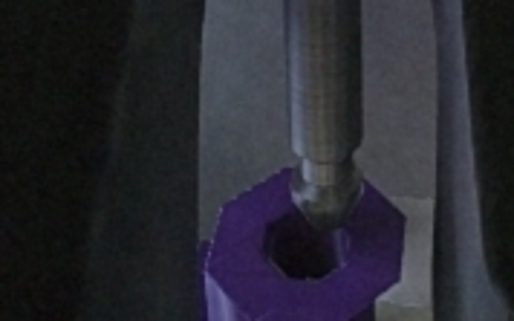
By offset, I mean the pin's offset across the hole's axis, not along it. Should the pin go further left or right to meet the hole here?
left
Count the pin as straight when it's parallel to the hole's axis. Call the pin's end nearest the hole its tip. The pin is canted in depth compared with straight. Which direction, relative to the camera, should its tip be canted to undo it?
Away from the camera
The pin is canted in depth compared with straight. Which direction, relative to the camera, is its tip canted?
Toward the camera
